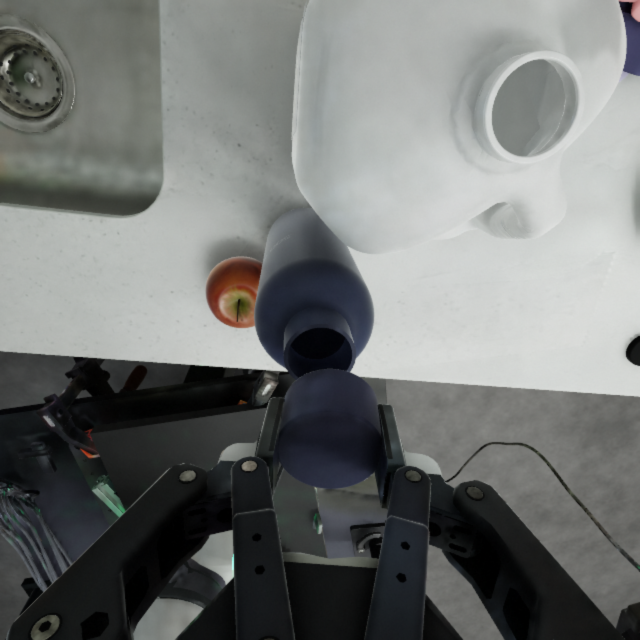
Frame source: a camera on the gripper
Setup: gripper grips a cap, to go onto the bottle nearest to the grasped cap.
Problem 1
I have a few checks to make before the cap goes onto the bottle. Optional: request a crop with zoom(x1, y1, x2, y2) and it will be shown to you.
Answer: zoom(240, 300, 430, 490)
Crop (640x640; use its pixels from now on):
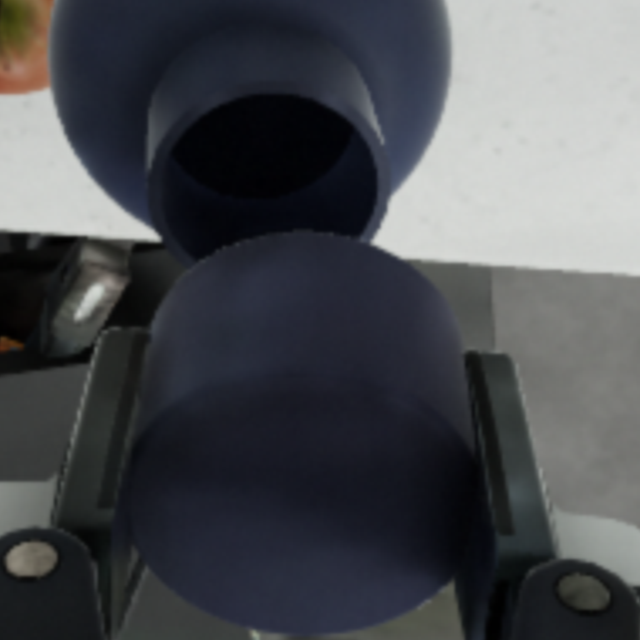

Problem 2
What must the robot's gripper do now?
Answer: Swing the cap's rear end 7° right and 2° toward the camera, pivoting on its leading end. Shift the cap 1.6 mm left and 9.6 mm toward the camera. Then push it straight on.
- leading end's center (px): (305, 359)
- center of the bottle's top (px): (269, 191)
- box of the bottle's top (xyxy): [147, 81, 390, 293]
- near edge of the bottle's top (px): (253, 80)
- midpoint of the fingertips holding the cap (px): (303, 399)
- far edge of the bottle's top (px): (284, 293)
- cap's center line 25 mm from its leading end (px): (302, 499)
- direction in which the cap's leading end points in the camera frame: [0.04, -0.47, 0.88]
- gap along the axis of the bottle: 28.7 mm
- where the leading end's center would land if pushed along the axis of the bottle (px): (288, 244)
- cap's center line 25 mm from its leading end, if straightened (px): (325, 490)
